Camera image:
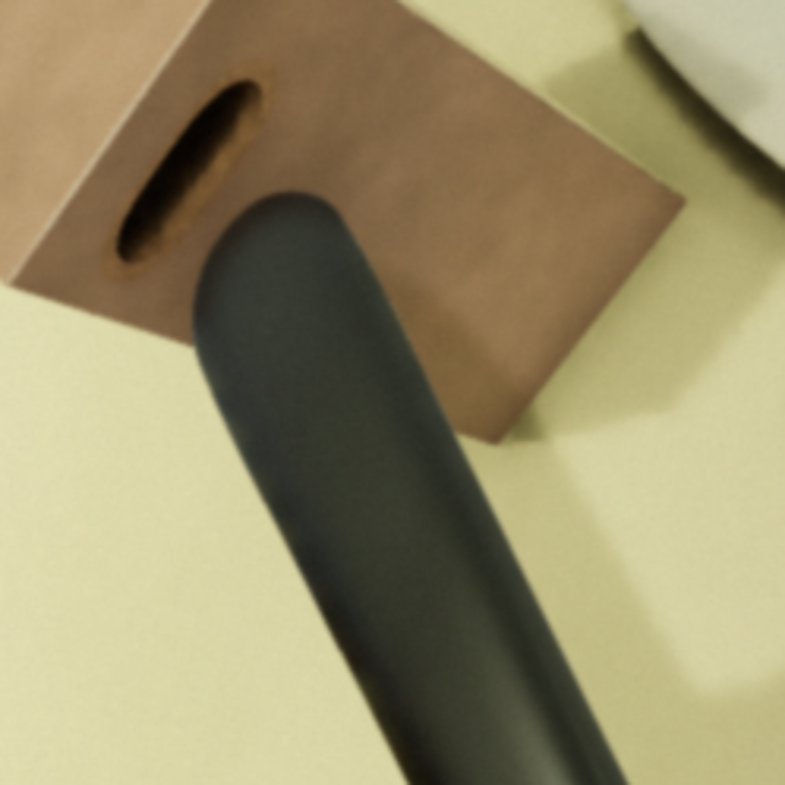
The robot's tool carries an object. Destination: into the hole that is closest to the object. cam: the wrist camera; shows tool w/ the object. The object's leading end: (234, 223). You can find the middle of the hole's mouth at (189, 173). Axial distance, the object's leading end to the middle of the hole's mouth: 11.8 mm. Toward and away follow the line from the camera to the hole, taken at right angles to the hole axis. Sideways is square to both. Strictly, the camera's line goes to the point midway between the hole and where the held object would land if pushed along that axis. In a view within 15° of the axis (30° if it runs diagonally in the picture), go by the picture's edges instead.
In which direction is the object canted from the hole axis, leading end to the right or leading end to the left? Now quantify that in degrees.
Right, 9.0°
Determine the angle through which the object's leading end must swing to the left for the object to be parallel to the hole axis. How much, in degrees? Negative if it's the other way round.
+9.0
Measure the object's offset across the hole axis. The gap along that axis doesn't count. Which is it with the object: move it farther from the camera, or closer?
Move it farther from the camera, 1.8 mm.
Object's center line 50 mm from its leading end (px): (460, 660)
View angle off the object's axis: 44.2°
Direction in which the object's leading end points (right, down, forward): [-0.35, -0.53, 0.77]
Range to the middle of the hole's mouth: 14.2 cm
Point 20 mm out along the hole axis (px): (280, 280)
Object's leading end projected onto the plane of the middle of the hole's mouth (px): (182, 162)
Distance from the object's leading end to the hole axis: 1.8 mm
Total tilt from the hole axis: 9.4°
